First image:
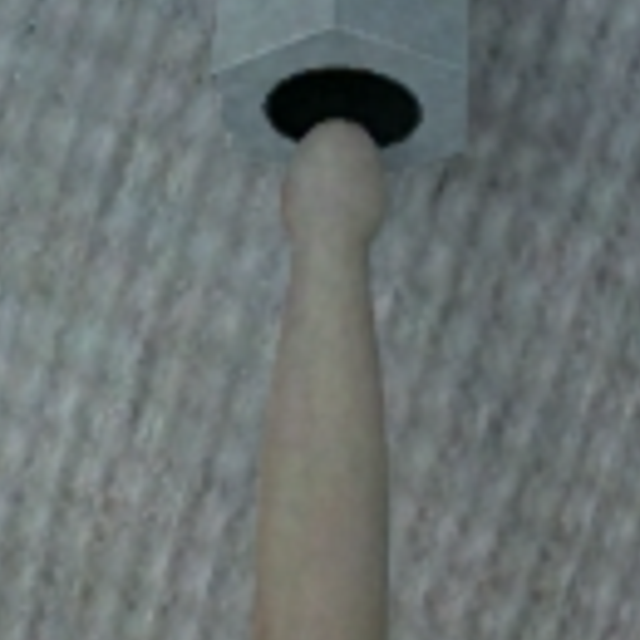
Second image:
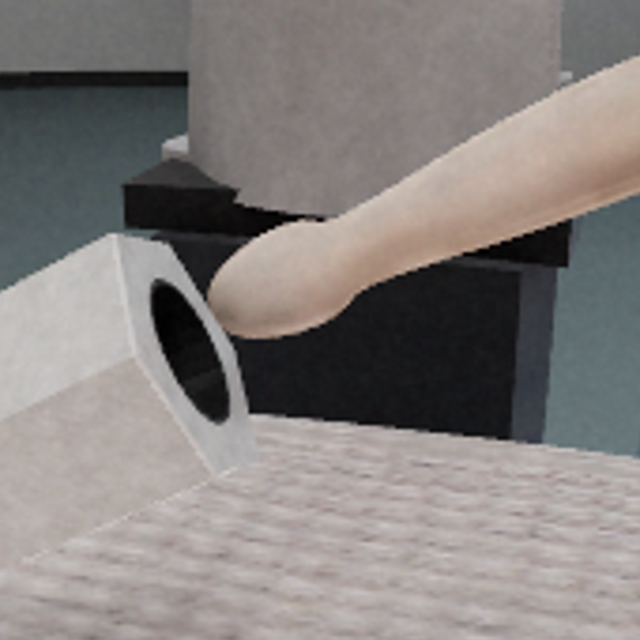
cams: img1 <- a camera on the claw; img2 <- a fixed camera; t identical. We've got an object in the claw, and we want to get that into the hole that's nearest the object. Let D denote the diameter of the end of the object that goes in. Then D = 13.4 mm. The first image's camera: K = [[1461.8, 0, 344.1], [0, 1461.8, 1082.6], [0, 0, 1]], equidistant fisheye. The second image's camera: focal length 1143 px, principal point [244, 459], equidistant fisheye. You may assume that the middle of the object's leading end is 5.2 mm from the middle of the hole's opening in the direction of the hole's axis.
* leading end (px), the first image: [339, 127]
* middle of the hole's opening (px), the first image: [342, 111]
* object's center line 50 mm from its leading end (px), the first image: [323, 472]
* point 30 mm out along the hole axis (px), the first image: [330, 298]
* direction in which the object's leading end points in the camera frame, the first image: [0.03, -1.00, -0.05]
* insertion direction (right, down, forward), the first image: [0.05, -1.00, -0.02]
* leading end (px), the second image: [214, 313]
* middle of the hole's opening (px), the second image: [191, 350]
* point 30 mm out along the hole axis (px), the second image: [405, 251]
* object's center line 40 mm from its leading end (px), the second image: [511, 181]
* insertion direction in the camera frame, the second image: [-0.87, 0.38, 0.31]
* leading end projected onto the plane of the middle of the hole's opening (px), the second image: [178, 330]
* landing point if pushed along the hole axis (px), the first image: [341, 97]
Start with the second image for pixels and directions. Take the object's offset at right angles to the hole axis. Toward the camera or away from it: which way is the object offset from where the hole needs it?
Toward
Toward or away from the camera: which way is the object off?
Toward the camera
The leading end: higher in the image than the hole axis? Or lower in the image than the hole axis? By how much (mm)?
higher, 3.0 mm
